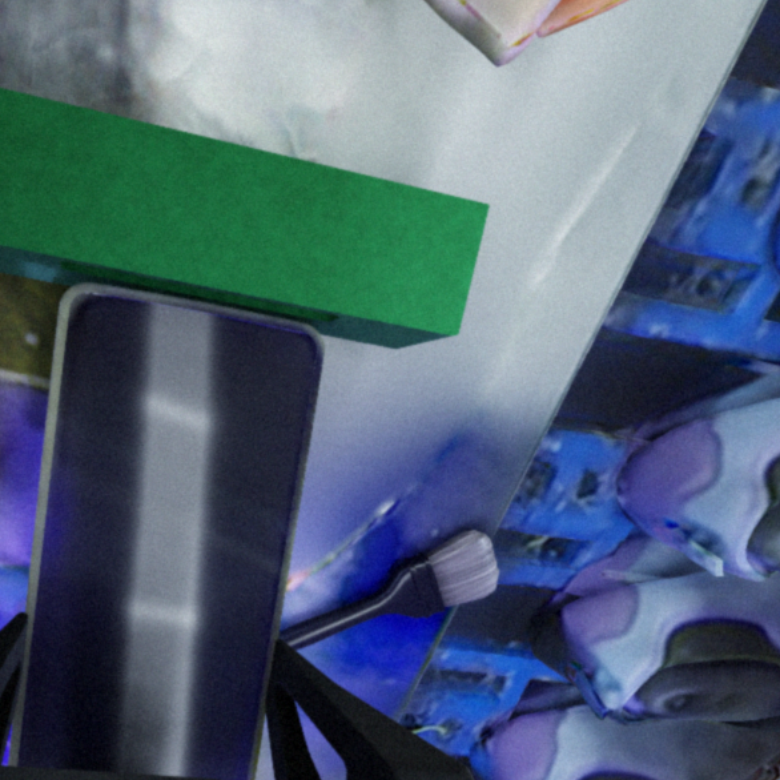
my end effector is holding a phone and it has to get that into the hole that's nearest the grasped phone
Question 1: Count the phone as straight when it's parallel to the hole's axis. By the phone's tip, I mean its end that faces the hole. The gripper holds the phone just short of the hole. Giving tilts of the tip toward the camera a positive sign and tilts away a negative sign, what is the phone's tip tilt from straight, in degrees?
-4°
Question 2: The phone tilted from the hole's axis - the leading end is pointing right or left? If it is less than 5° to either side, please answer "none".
none
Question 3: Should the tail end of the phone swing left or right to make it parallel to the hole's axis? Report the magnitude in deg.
1° left
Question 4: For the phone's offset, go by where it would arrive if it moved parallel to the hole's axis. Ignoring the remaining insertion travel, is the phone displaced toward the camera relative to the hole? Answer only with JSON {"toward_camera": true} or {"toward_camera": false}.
{"toward_camera": false}
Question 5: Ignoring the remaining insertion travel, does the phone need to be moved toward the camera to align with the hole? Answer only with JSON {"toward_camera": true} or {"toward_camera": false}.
{"toward_camera": true}
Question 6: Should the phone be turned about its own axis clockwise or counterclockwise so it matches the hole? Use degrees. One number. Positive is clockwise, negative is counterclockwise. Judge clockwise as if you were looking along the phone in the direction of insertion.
-1
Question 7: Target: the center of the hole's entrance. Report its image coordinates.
(202, 293)
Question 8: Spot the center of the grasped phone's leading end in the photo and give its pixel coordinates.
(199, 304)
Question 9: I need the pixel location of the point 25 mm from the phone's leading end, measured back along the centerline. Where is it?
(187, 391)
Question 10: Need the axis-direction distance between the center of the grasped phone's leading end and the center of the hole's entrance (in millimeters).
1.9
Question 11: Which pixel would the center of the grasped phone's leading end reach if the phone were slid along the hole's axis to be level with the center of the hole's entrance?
(200, 297)
